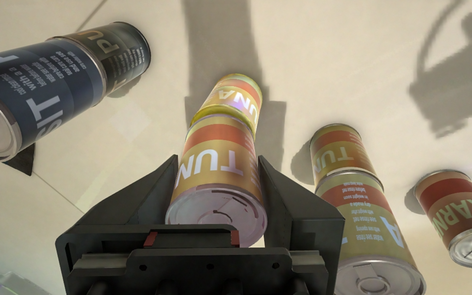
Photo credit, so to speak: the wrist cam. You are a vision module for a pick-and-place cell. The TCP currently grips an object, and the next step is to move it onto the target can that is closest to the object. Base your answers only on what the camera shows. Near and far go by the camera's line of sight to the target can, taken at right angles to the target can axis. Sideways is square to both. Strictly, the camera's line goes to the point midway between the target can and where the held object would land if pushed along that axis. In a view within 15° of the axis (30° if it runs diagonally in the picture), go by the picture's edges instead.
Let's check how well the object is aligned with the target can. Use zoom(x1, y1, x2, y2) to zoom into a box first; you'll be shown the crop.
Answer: zoom(70, 60, 290, 280)
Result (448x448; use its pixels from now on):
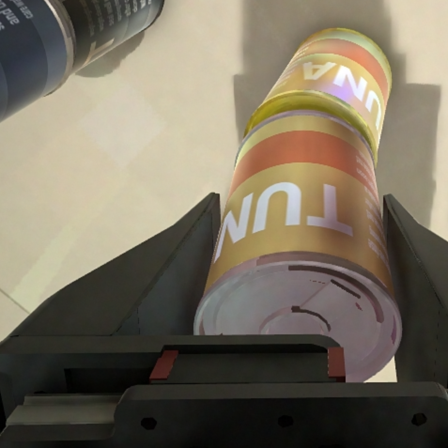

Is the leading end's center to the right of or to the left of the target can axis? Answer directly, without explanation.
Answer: right

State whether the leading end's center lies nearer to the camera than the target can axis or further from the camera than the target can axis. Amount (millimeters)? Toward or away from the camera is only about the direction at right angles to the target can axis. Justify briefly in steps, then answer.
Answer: Leading end at (305, 171), target can at (308, 156)
Gap along the axis ≈ 6.4 mm
Pushed straight on, it lands at (309, 163)
Its miss has a component of 6.3 px further from the camera
Scale that way ≈ 2.11 px/mm
Offset = 6.3 / 2.11 = 3.0 mm
Final answer: 3.0 mm further

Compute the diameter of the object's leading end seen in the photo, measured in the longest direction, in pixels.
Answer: 140

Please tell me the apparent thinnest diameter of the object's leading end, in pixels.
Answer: 116

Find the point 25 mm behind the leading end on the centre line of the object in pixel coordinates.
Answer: (303, 211)

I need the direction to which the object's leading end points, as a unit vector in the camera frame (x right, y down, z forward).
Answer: [-0.03, -0.57, 0.82]

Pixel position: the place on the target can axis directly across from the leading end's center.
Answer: (304, 164)

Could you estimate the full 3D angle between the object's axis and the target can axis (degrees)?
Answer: 12
